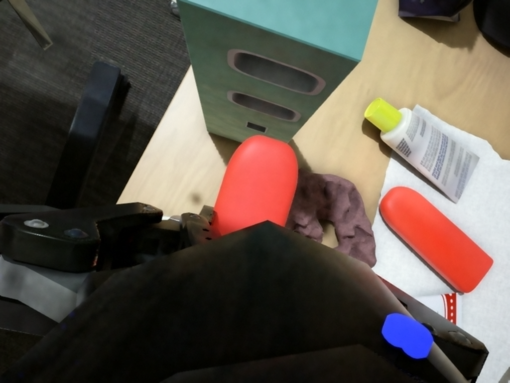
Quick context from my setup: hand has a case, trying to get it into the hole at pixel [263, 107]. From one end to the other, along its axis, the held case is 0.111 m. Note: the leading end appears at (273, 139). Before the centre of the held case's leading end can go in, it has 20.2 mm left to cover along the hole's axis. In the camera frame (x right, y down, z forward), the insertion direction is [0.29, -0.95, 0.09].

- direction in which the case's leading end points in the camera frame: [0.29, -0.95, -0.14]
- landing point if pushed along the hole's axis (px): (283, 103)
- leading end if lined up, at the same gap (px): (253, 139)
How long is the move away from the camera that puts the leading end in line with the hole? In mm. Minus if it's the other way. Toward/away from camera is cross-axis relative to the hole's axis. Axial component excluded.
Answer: 14.2
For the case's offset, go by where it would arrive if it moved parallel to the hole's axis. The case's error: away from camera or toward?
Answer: Toward the camera.
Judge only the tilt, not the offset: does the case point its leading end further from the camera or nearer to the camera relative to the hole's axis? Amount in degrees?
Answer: 13° nearer
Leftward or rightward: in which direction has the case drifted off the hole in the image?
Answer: Rightward
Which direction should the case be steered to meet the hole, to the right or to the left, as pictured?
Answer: It should be steered to the left.
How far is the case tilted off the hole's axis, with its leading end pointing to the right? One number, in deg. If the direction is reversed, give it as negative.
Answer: 0
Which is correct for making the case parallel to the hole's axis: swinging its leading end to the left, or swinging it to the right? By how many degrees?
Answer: 0°
